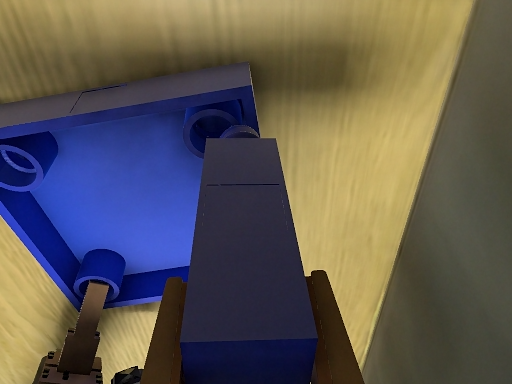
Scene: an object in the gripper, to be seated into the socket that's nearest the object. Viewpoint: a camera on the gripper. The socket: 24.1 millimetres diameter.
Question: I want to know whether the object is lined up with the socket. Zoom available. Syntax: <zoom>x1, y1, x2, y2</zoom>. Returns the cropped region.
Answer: <zoom>60, 70, 340, 350</zoom>
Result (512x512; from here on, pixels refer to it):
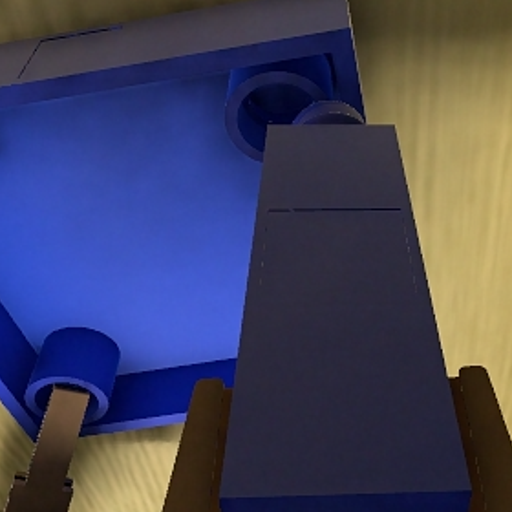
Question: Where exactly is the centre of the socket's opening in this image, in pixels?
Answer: (279, 120)
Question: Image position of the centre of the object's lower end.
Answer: (329, 133)
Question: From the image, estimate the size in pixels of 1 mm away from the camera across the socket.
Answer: 3.0
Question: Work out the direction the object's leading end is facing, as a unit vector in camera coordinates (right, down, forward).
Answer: [-0.05, -0.55, 0.83]
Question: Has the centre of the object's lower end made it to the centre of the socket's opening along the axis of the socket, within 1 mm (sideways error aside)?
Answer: no
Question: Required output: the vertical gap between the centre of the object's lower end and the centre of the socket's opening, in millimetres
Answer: 13 mm
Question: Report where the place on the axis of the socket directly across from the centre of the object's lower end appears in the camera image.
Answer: (278, 146)
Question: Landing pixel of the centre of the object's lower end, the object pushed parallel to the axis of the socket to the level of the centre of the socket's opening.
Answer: (327, 108)
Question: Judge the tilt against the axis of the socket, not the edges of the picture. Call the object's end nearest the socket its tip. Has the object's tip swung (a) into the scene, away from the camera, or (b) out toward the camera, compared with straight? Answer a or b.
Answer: a
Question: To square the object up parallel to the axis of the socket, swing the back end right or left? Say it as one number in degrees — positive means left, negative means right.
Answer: -1
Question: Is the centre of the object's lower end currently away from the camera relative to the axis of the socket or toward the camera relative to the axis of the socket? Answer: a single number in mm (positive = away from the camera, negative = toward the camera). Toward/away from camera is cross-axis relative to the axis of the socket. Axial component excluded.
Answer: -4
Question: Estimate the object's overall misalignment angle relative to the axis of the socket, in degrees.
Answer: 7°
